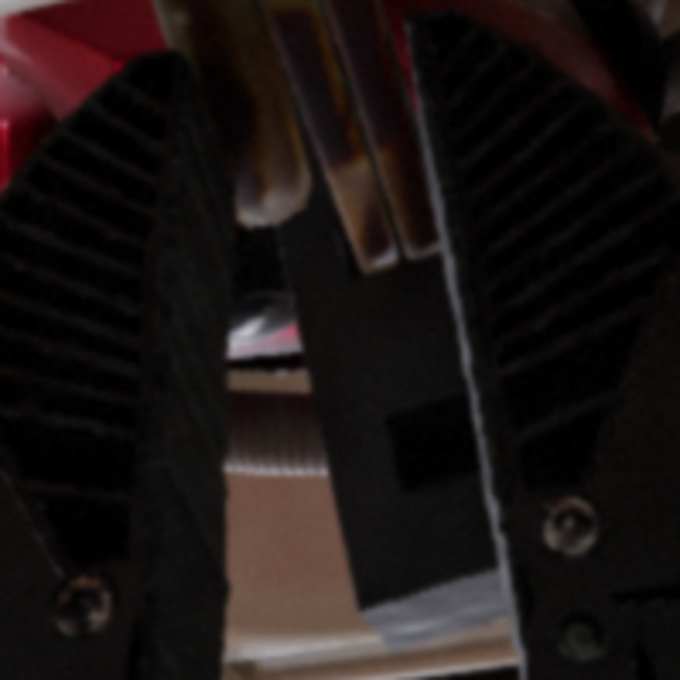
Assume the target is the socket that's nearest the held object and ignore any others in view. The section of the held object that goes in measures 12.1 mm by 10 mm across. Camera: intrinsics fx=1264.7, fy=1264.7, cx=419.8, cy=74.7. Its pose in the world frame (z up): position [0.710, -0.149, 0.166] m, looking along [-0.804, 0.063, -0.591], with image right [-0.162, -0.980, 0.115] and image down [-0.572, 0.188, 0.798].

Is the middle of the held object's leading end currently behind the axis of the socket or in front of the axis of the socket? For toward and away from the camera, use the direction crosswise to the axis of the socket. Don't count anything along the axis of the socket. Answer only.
In front
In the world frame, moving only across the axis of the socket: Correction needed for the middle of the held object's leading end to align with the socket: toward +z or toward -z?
-z
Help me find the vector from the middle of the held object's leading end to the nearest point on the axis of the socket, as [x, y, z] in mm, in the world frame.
[0.0, 4.7, -9.7]
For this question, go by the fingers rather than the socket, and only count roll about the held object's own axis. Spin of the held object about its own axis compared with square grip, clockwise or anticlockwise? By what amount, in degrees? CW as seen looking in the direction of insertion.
7° anticlockwise
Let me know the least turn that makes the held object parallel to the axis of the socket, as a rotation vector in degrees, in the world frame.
[0, -6, 1]
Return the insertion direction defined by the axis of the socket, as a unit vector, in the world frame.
[-1.00, 0.00, 0.00]
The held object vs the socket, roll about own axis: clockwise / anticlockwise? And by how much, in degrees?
0°
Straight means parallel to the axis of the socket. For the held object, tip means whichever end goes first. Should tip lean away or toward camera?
away
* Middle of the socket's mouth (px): [379, 236]
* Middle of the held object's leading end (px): [397, 236]
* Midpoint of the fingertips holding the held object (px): [315, 106]
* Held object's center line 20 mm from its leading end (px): [369, 150]
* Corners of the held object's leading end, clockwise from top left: [349, 221], [429, 197], [446, 252], [363, 277]
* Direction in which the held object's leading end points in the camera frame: [0.16, 0.66, 0.74]
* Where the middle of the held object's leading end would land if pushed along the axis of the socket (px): [415, 286]
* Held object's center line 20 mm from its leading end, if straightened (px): [369, 164]
